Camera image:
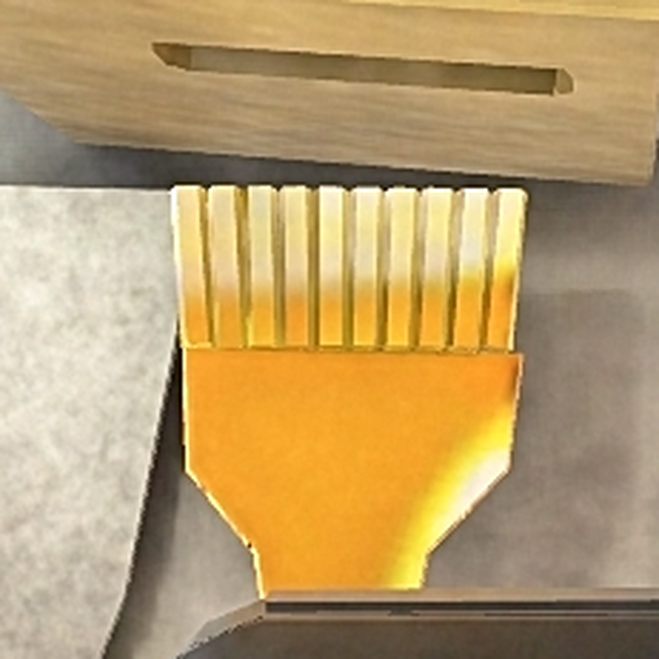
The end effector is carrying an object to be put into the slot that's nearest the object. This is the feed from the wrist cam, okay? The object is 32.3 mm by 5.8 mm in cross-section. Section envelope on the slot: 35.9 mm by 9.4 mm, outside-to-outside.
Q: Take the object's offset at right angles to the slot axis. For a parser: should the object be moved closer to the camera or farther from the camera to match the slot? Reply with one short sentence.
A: It should be moved closer to the camera.
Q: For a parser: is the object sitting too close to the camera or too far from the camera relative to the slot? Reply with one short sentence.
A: It is too far from the camera.
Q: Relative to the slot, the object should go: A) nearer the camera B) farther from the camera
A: A
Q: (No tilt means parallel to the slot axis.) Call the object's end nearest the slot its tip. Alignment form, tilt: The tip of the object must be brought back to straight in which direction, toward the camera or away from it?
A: The tip must be brought back 2.3° toward the camera.
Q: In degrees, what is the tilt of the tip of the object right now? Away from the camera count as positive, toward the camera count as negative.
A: +2.3°
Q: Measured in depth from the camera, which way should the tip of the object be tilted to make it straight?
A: Toward the camera
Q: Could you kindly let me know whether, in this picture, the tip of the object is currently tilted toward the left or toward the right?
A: The tip is tilted toward the left.
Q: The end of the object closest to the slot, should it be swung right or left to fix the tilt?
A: It should be swung right.
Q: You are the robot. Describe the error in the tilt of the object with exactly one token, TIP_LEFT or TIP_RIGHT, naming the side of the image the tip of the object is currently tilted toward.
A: TIP_LEFT
